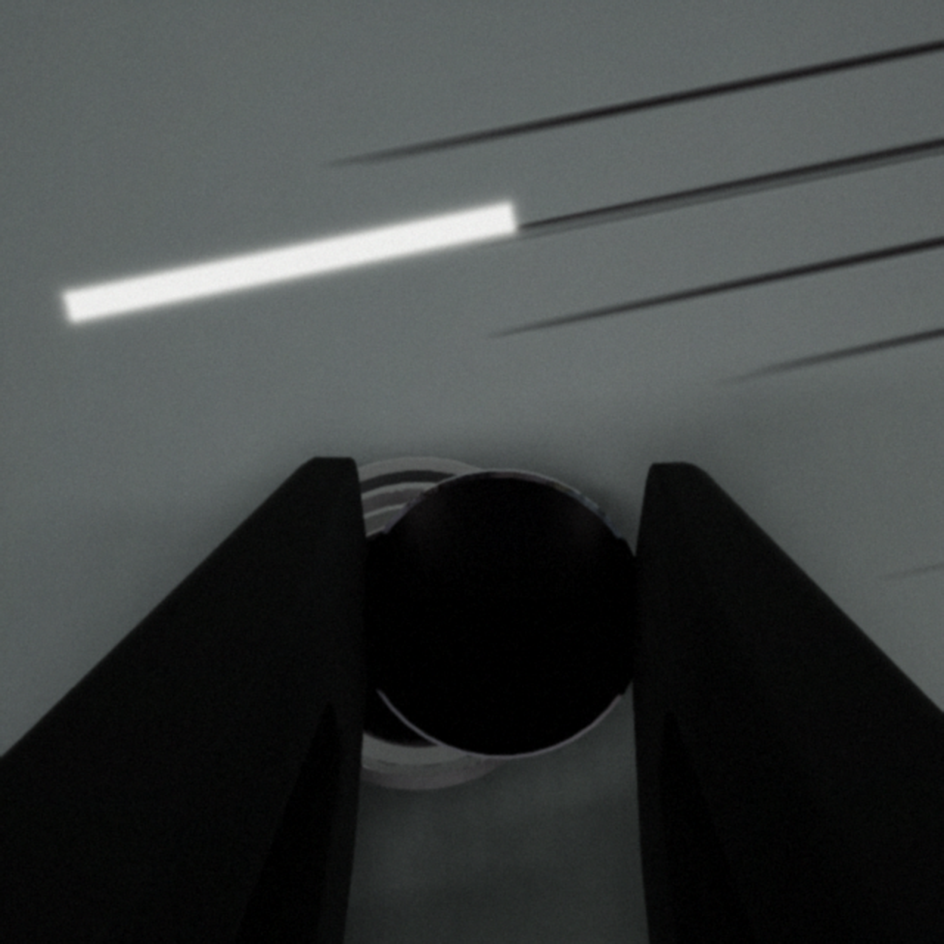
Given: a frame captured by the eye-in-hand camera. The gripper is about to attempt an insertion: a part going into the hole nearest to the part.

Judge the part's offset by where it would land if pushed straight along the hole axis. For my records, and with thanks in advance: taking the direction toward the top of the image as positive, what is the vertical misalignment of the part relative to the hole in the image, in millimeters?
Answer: +5.4 mm
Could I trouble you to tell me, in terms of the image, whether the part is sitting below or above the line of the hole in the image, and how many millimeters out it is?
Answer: Above, 5.4 mm
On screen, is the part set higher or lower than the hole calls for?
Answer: higher
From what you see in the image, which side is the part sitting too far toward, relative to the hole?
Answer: The right
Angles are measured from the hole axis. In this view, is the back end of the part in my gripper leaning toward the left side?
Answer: Yes
